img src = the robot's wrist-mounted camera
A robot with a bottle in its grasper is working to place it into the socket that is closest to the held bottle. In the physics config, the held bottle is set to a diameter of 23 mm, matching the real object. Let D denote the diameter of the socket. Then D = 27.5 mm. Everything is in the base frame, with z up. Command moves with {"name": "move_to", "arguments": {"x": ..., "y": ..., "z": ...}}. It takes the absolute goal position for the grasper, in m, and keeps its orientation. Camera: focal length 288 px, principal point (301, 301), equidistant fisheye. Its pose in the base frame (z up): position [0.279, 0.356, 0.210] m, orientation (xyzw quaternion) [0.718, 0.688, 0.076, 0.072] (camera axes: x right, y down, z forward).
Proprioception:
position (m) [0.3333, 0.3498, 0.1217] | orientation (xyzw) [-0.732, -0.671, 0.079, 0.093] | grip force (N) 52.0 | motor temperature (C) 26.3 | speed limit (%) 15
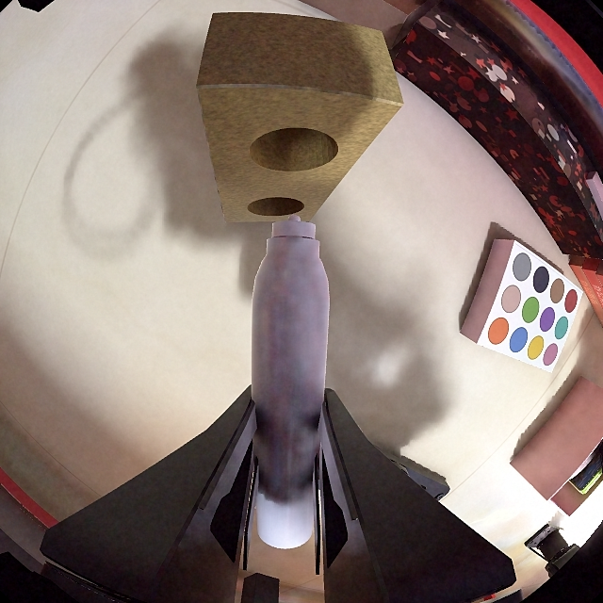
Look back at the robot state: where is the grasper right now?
[0.3333, 0.3498, 0.1217]
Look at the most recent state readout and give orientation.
[-0.732, -0.671, 0.079, 0.093]
